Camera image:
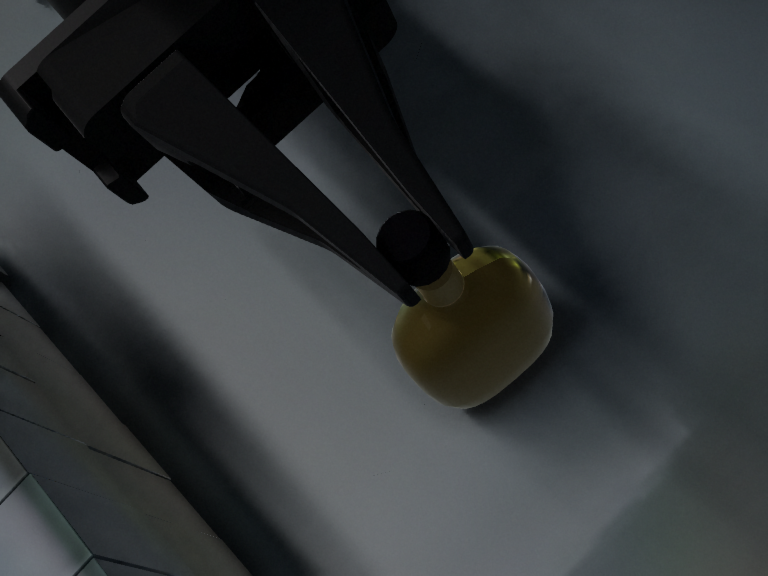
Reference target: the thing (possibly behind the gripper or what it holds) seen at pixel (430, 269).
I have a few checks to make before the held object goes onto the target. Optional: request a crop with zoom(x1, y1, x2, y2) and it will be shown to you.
zoom(360, 210, 470, 320)
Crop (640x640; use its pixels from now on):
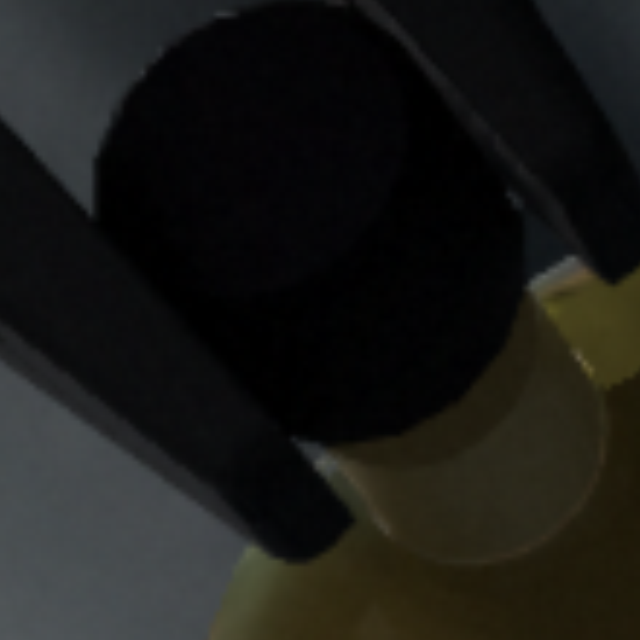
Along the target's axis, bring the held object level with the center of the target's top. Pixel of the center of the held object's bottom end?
[407, 348]
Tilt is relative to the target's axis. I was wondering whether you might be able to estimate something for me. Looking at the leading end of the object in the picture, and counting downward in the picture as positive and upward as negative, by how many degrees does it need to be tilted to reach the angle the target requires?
-2°
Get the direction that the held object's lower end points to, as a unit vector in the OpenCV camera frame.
[0.35, 0.38, 0.86]
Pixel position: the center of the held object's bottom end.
[362, 288]
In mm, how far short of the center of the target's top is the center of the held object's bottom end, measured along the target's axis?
7 mm
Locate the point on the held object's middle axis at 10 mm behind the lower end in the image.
[286, 190]
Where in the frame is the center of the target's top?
[411, 347]
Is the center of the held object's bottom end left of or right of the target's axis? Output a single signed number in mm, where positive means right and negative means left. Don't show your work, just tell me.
0
